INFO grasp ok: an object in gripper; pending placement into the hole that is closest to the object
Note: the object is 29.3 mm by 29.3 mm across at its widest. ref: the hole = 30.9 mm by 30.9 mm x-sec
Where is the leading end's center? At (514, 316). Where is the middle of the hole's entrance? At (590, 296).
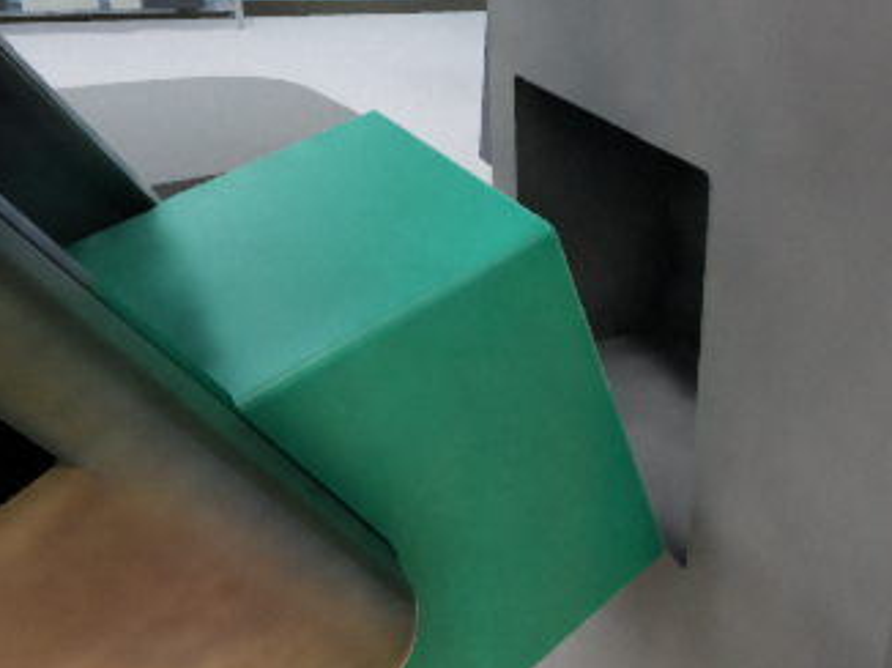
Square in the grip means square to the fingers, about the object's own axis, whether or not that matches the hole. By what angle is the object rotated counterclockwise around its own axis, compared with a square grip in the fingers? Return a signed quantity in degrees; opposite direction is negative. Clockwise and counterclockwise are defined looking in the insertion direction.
-1

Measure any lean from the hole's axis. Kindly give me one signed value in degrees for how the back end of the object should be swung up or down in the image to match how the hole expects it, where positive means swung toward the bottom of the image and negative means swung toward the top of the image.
-18°

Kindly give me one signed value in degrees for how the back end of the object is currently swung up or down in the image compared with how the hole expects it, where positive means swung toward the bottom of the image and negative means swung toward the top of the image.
+18°

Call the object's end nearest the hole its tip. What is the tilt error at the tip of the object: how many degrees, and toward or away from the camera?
5° toward the camera

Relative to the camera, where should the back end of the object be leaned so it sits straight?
Toward the camera
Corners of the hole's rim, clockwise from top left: (513, 72), (710, 174), (685, 573), (520, 367)
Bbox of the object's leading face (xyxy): [376, 105, 670, 552]
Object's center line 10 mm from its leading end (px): (392, 392)
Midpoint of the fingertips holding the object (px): (178, 582)
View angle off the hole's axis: 66 degrees
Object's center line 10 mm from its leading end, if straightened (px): (378, 351)
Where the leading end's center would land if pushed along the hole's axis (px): (592, 296)
